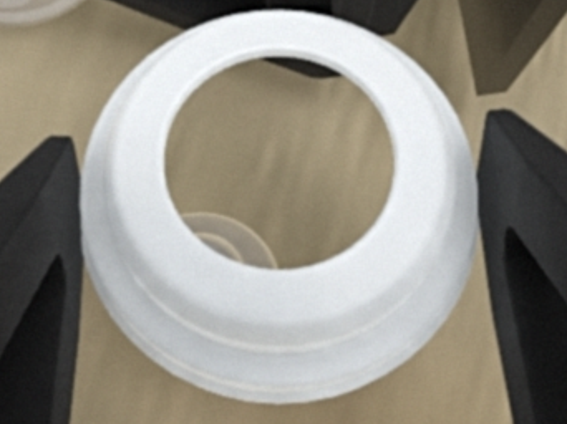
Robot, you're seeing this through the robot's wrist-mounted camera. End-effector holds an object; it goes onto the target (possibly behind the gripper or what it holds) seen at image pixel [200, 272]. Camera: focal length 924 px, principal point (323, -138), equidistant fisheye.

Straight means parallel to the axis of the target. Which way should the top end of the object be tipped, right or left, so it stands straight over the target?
It should be tipped right.

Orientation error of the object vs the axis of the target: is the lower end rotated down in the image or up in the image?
Down

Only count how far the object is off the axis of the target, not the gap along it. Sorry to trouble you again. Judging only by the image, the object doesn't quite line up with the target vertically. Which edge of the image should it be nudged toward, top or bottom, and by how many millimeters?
Bottom, 8.2 mm

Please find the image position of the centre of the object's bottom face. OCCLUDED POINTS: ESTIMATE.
(278, 208)

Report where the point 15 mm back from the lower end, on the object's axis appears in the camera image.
(279, 177)

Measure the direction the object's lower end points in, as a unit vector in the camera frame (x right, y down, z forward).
[-0.05, 0.58, 0.81]

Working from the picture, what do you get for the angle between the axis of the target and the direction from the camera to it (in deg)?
6

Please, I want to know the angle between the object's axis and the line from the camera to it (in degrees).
14

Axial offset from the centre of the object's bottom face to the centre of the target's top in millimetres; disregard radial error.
Unclear from nearly end-on: probably 0 to 13 mm. A side view would settle it.

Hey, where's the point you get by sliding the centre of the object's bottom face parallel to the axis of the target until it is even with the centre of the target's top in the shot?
(274, 217)

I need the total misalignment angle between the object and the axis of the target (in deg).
5
